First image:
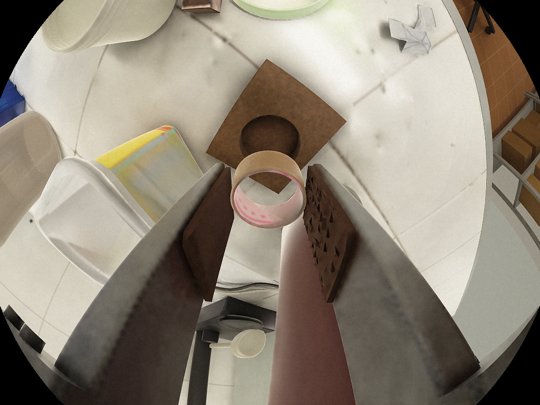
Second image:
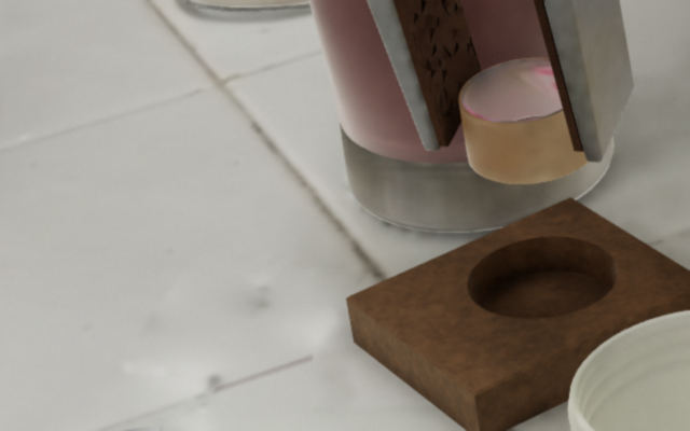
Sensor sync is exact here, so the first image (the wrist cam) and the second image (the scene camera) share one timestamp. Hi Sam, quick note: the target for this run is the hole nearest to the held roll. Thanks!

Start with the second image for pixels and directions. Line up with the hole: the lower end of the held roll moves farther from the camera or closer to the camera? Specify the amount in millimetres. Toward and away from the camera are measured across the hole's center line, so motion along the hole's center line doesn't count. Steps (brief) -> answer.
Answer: The second image: leading end at (534, 147), hole at (543, 276)
The first image: leading end at (268, 182), hole at (269, 144)
Let g be the gap along the axis, d the offset away from the second image's camera, and s the offset to the right in the second image
s ≈ 2.0 mm
In the second image it looks 30.5 mm out along the axis: 0.85 g + 0.52 d = 30.5
In the first image it looks 17.4 mm out along the axis: 0.4 g + 0.83 d + 0.4 s = 17.4
Solving: g = 33.5 mm, d = 3.8 mm
Final answer: Closer, 3.8 mm
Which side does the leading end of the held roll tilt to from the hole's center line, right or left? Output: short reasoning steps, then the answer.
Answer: Leading end at (534, 147)
10 mm back along its center line: (528, 112)
If it were straight, that would be at (529, 110)
The difference has a component of 1.5 px left
At about 4.27 px/mm, that's 1.5 / 4.27 = 0.4 mm
Its rear end leans asin(0.4 / 10) = 2° that way, so its leading end points right
Final answer: Right
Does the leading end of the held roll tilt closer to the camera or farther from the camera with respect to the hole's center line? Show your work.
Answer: If it were straight, the held roll would be seen about 61° from end-on
It's seen about 58° from end-on
Its rear end leans 61 - 58 = 3° closer to the camera, so its leading end points farther from the camera
Final answer: Farther
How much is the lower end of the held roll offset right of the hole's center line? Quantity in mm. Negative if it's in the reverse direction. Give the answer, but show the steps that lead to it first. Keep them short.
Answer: Leading end at (534, 147), hole at (543, 276)
Gap along the axis ≈ 33.4 mm
Pushed straight in, it lands at (550, 267)
Its miss has a component of 8.1 px right
Scale that way ≈ 4.13 px/mm
Offset = 8.1 / 4.13 = 2.0 mm
Final answer: 2.0
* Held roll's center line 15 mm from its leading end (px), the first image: (267, 201)
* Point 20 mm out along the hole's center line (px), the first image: (269, 160)
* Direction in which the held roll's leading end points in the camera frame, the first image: [0.00, -0.60, 0.80]
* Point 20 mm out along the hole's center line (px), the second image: (534, 205)
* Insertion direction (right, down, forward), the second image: [0.15, 0.86, 0.49]
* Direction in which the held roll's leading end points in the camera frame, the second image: [0.18, 0.83, 0.53]
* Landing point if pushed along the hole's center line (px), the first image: (269, 151)
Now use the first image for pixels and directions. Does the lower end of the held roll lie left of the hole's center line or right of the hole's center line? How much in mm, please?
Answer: Left, 0.1 mm
